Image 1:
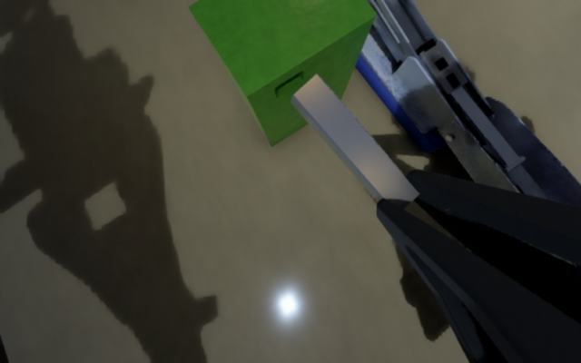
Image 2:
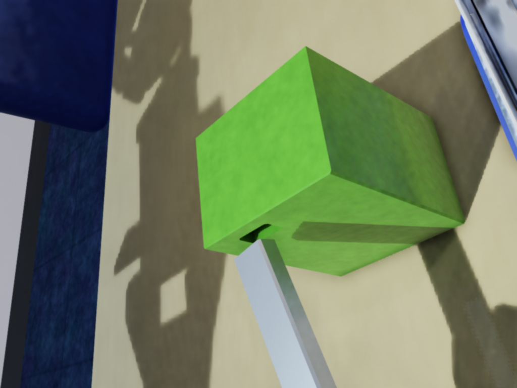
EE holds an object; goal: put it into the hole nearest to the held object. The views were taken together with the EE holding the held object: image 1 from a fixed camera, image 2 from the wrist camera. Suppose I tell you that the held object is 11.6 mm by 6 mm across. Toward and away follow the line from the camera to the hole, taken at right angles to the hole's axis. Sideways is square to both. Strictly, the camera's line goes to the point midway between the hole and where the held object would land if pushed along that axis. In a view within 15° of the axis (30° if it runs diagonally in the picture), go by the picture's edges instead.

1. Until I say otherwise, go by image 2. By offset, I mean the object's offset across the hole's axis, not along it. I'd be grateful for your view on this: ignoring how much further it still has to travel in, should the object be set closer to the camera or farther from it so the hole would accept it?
farther
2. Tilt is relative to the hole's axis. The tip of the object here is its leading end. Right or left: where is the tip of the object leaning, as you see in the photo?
left
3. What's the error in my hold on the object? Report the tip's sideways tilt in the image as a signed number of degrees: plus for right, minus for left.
-14°
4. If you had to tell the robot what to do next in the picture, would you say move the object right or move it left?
I'd say move it right.
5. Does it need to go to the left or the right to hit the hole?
right
